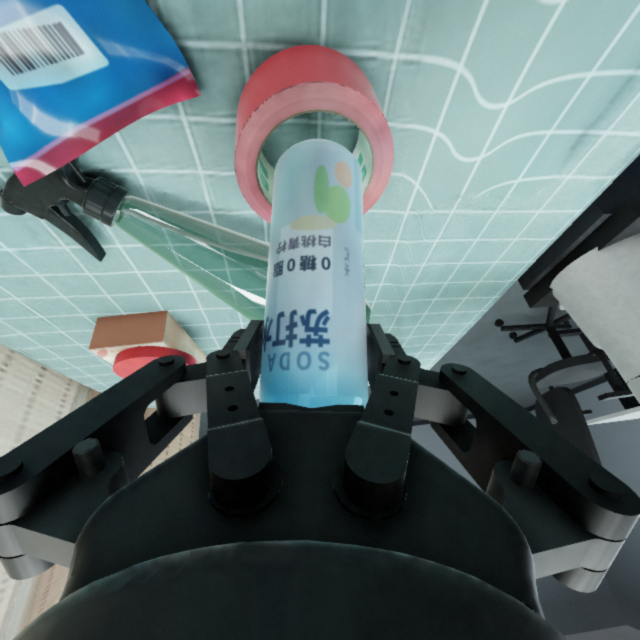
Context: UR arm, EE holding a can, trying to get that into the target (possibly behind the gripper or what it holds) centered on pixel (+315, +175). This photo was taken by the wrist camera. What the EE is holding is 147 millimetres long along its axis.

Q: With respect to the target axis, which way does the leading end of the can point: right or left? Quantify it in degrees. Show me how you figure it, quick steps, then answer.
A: Leading end at (318, 168)
50 mm back along its center line: (316, 242)
If it were straight, that would be at (329, 226)
The difference has a component of 15.1 px left
At about 1.87 px/mm, that's 15.1 / 1.87 = 8.1 mm
Its back end leans asin(8.1 / 50) = 9° that way, so its leading end points right
So: 9° right

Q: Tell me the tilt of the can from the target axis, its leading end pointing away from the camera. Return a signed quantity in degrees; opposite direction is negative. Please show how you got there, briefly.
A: If it were straight, the can would be seen about 33° from end-on
It's seen about 47° from end-on
Its back end leans 47 - 33 = 14° away from the camera, so its leading end points toward the camera
So: -14

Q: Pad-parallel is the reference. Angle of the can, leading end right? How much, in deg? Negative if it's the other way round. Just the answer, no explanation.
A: -1

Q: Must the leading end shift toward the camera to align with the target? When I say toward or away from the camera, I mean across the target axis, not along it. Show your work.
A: Leading end at (318, 168), target at (315, 175)
Gap along the axis ≈ 8.7 mm
Pushed straight in, it lands at (316, 159)
Its miss has a component of 15.0 px toward the camera
Scale that way ≈ 1.49 px/mm
Offset = 15.0 / 1.49 = 10.1 mm
So: no

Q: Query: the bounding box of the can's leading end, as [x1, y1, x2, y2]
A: [281, 136, 355, 193]

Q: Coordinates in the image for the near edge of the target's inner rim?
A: (304, 113)

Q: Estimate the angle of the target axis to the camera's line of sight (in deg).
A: 34

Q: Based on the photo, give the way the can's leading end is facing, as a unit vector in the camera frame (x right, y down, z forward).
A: [0.02, -0.96, 0.28]
